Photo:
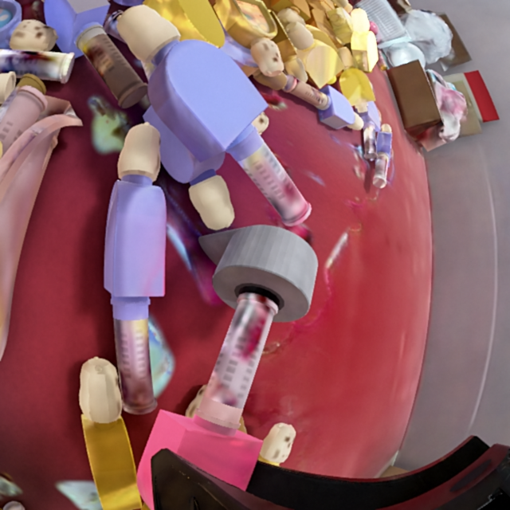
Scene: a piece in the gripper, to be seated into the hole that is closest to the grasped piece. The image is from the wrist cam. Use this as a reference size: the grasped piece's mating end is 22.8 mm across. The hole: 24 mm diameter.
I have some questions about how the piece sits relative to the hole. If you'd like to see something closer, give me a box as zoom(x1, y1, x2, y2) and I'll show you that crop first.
zoom(180, 290, 360, 470)
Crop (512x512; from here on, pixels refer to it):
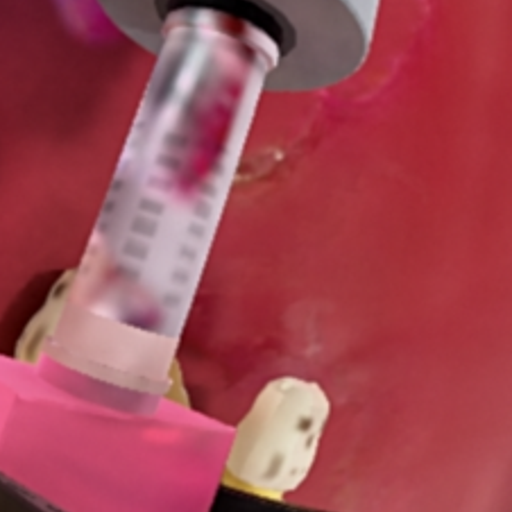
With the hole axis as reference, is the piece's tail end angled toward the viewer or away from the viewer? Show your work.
If it were straight, the piece would be seen about 63° from end-on
It's seen about 69° from end-on
Its tail end leans 69 - 63 = 6° away from the viewer, so its leading end points toward the viewer
=> away
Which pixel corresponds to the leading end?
(222, 33)
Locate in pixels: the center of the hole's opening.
(224, 23)
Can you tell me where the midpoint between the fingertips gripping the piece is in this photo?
(95, 462)
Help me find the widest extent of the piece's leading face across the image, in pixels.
118 px
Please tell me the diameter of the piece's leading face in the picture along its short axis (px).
42 px
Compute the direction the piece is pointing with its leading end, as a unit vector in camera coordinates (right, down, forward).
[0.30, -0.81, 0.51]
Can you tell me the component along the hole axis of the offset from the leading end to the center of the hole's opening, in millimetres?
2.1 mm
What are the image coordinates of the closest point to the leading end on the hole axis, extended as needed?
(221, 32)
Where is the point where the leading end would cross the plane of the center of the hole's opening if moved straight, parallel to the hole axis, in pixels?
(225, 24)
